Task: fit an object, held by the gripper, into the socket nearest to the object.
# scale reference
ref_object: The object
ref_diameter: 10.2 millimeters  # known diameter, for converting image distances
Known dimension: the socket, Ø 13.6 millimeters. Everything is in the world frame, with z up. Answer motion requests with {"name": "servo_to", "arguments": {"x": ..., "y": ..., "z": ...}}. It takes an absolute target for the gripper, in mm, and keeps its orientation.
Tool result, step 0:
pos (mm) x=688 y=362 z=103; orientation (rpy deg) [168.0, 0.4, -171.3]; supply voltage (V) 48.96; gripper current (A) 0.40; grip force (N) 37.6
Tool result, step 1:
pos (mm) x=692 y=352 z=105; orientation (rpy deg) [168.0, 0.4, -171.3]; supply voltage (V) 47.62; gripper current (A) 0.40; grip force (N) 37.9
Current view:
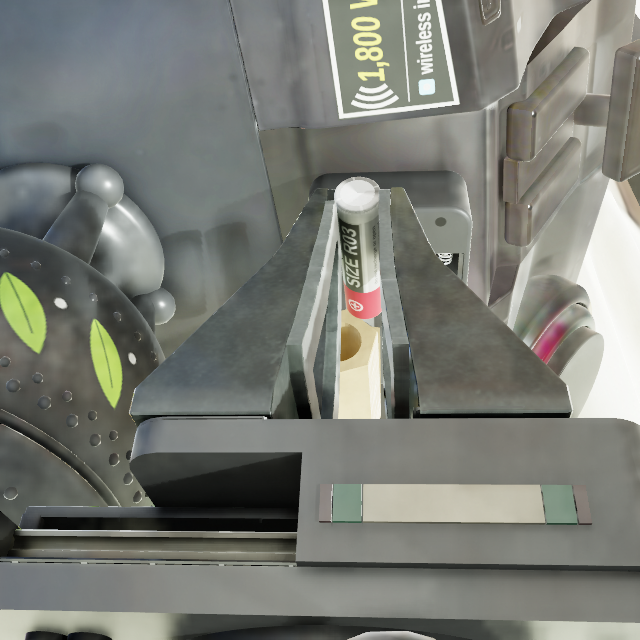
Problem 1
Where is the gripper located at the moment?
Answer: x=692 y=352 z=105

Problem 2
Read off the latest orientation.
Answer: [168.0, 0.4, -171.3]

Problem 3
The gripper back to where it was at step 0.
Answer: {"name": "servo_to", "arguments": {"x": 688, "y": 362, "z": 103}}
